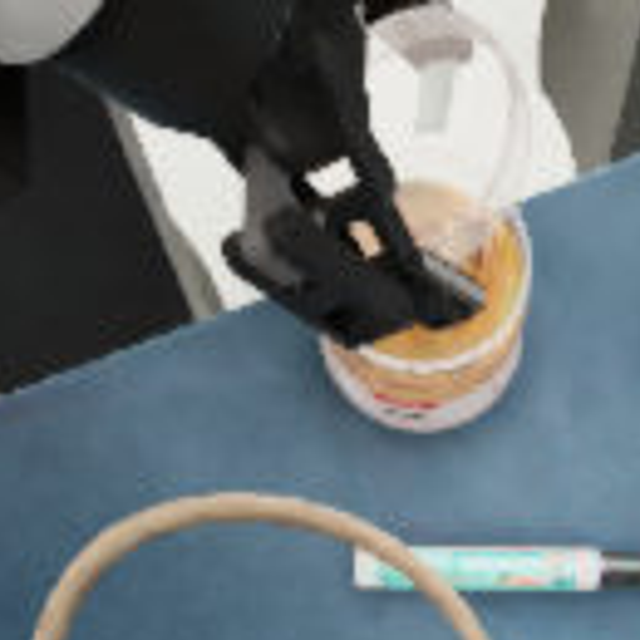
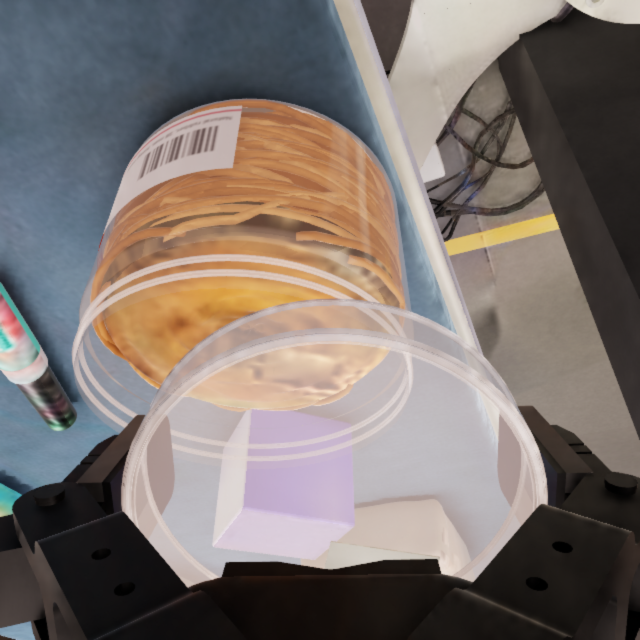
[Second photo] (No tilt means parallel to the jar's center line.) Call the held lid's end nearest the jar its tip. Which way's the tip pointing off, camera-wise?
Away from the camera.

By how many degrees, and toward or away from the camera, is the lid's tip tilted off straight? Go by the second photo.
27 degrees, away from the camera.

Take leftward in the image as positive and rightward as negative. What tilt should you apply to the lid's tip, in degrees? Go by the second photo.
3°

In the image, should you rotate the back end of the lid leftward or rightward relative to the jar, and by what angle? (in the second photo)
Rightward, 3°

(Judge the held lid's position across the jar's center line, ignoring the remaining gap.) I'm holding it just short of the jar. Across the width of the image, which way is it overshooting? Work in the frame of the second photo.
To the right.

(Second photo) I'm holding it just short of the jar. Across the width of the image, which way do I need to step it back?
To the left.
